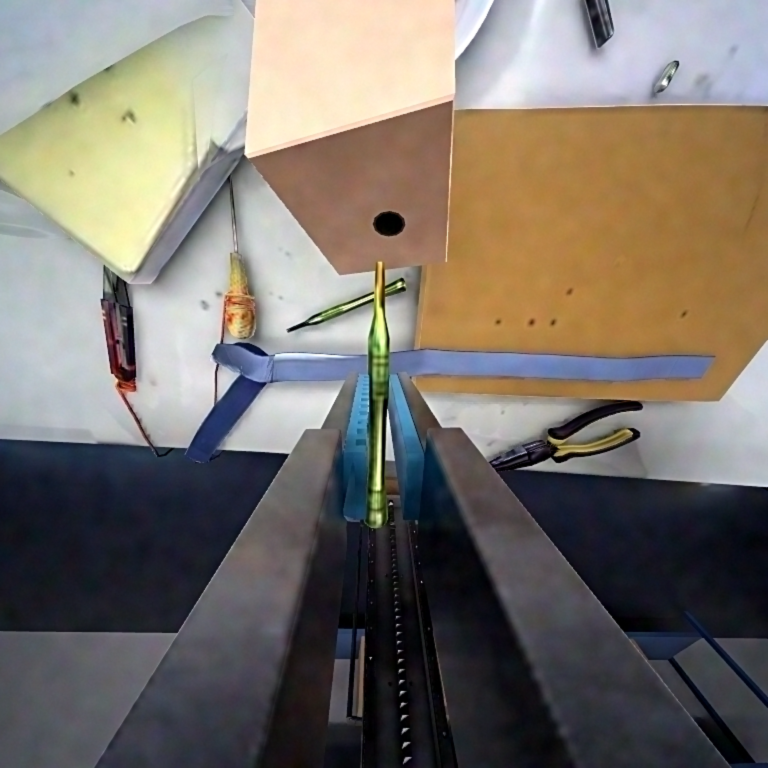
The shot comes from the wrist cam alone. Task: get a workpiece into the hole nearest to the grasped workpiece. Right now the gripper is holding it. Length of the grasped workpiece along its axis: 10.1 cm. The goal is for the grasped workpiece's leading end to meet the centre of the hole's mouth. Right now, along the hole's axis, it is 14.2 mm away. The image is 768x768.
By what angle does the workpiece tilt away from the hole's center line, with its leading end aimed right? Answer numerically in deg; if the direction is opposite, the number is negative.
0
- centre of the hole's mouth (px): (389, 224)
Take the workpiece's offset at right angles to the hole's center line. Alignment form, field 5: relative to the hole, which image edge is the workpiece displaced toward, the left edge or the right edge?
Left edge
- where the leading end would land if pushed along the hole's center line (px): (381, 223)
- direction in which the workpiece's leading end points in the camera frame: [0.02, -0.98, -0.20]
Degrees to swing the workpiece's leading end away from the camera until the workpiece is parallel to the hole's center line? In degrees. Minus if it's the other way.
16
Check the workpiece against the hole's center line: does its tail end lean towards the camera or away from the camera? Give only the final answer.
away
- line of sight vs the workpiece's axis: 74°
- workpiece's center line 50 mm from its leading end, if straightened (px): (377, 411)
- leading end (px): (380, 263)
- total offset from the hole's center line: 2.8 mm
